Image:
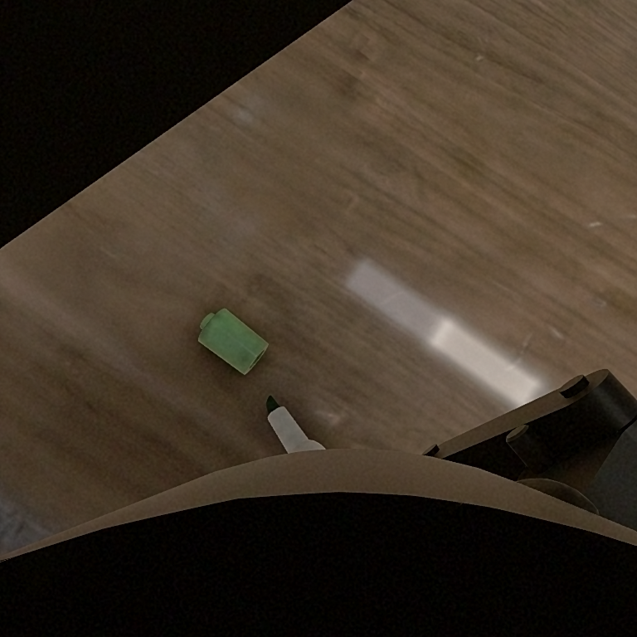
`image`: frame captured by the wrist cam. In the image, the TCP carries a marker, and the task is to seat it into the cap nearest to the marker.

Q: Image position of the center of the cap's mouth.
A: [256, 359]
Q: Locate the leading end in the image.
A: [268, 397]
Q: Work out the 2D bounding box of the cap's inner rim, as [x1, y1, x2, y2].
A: [249, 349, 264, 368]
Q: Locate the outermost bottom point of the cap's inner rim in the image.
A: [249, 368]
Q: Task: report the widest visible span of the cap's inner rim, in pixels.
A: 24 px
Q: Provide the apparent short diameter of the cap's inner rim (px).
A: 2 px
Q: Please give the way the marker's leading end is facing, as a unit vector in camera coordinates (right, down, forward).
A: [-0.57, -0.73, 0.37]
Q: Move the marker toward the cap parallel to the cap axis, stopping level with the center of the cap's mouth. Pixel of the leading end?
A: [242, 377]
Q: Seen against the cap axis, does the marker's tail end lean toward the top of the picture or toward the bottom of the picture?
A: down
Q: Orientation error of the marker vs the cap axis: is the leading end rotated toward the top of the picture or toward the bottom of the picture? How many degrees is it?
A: up, 17°
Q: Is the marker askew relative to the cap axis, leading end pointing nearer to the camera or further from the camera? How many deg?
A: further, 17°
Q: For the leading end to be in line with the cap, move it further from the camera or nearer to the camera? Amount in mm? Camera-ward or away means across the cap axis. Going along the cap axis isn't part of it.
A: Hard to tell from this view: somewhere between 10.0 mm nearer and 7.0 mm further. I'd look again from closer, or from another side.
